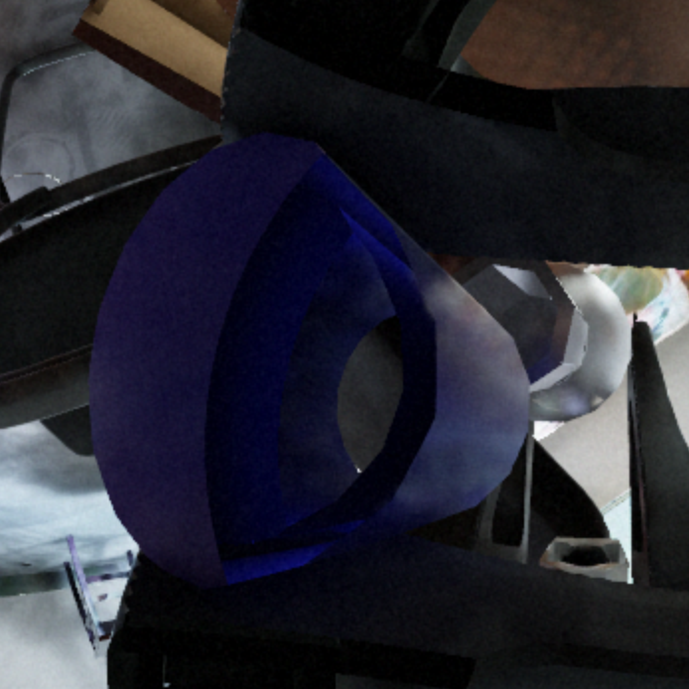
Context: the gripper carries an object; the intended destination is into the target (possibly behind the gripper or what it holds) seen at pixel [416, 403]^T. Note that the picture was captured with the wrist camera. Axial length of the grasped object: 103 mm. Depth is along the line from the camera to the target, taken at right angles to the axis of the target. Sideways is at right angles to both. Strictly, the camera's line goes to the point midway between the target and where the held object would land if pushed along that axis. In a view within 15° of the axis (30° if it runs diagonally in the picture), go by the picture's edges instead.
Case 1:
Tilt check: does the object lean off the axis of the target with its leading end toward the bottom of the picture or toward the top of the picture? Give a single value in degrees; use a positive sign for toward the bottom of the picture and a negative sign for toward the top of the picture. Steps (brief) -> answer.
Leading end at (500, 321)
50 mm back along its center line: (566, 346)
If it were straight, that would be at (566, 385)
The difference has a component of 34.4 px toward the top of the picture
At about 5.11 px/mm, that's 34.4 / 5.11 = 6.7 mm
Its tail end leans asin(6.7 / 50) = 8° that way, so its leading end points toward the bottom of the picture
Final answer: 8

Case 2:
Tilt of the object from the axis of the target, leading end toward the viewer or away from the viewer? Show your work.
Leading end at (500, 321)
50 mm back along its center line: (566, 346)
If it were straight, that would be at (566, 385)
The difference has a component of 17.3 px away from the viewer
At about 5.05 px/mm, that's 17.3 / 5.05 = 3.4 mm
Its tail end leans asin(3.4 / 50) = 4° that way, so its leading end points toward the viewer
Final answer: Toward

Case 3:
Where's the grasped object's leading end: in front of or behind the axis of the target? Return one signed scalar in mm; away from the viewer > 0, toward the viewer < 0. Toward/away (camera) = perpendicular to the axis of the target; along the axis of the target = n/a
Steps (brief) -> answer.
Leading end at (500, 321), target at (416, 403)
Gap along the axis ≈ 7.2 mm
Pushed straight in, it lands at (477, 298)
Its miss has a component of 4.7 px toward the viewer
Scale that way ≈ 11.81 px/mm
Offset = 4.7 / 11.81 = 0.4 mm
Final answer: -0.4

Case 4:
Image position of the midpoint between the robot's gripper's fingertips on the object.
(580, 330)

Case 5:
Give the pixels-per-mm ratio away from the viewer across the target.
11.8

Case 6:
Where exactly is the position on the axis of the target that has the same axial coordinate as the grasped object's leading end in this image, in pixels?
(449, 410)
